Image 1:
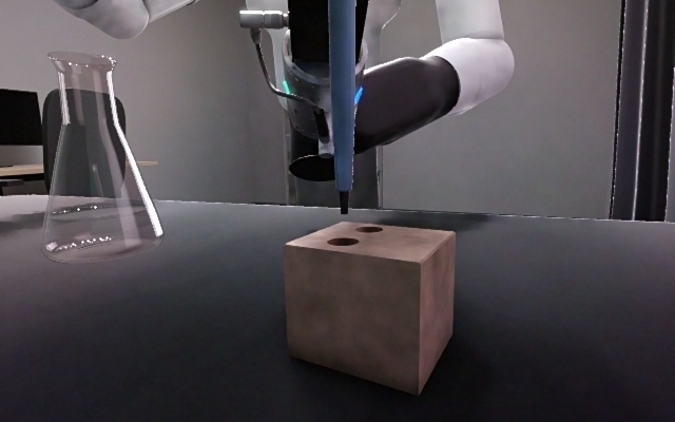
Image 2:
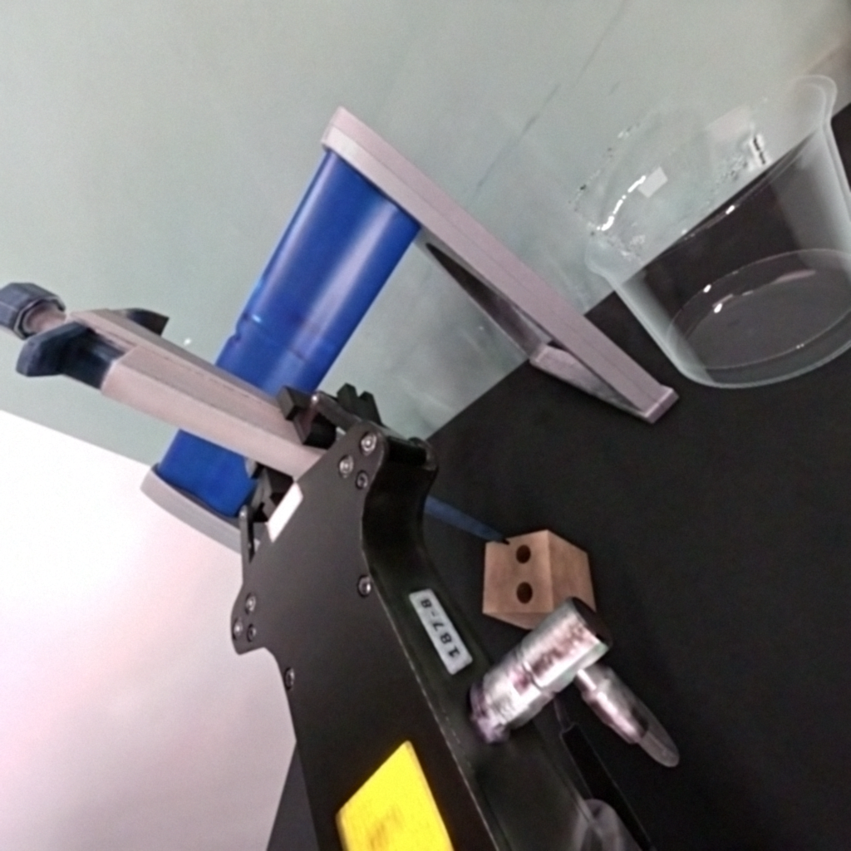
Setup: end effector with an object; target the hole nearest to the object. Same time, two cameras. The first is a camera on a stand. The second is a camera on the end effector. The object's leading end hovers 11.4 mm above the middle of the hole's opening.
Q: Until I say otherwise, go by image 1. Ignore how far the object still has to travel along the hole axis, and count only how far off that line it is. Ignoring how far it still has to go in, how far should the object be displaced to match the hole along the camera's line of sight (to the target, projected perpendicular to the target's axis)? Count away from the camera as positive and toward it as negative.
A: +4 mm
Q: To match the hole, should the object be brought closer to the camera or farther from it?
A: Farther
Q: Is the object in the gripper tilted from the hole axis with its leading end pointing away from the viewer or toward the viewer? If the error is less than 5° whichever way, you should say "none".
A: none
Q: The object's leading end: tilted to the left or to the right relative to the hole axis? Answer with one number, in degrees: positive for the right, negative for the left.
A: 0
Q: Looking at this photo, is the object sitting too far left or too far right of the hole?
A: It's sitting too far right.
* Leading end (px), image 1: [344, 214]
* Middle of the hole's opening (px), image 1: [343, 241]
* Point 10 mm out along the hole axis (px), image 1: [342, 215]
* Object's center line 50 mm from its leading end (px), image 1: [342, 70]
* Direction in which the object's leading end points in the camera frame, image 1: [0.01, 0.99, 0.15]
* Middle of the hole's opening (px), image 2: [523, 554]
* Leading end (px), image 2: [508, 543]
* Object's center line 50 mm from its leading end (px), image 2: [452, 516]
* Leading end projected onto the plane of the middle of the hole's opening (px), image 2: [519, 549]
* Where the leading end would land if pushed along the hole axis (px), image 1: [344, 244]
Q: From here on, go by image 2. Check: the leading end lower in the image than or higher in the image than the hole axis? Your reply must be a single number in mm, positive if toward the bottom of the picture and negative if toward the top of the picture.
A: -2
